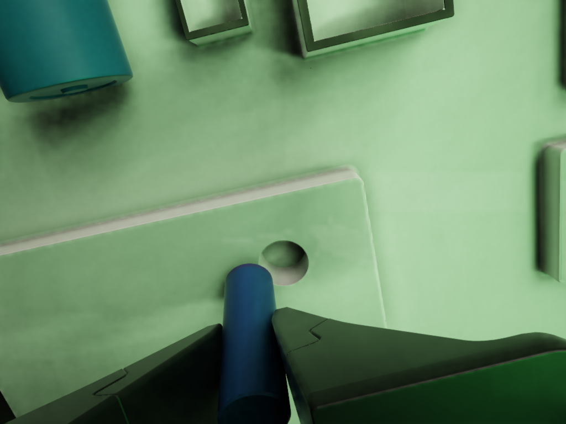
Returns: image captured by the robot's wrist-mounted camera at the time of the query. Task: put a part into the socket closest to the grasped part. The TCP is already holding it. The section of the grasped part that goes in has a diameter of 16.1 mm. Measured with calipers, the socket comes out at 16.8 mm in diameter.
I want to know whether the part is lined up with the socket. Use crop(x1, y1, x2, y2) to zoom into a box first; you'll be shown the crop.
crop(120, 184, 360, 424)
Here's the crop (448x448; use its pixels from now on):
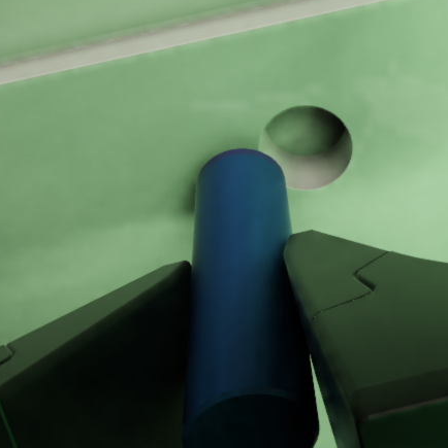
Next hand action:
Tilt the part's tail end 7 degrees left and 6 degrees to the near side, pivoting on its leading end. Shift the part 11 mm right and 7 mm to the near side. Then slide it straight in.
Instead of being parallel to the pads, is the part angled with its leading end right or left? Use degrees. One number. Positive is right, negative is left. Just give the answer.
0
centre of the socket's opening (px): (305, 149)
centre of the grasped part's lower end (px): (241, 184)
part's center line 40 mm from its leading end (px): (247, 369)
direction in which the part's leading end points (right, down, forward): [-0.10, -0.42, 0.90]
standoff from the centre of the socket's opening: 2 mm
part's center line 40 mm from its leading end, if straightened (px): (213, 341)
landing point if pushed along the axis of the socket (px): (242, 178)
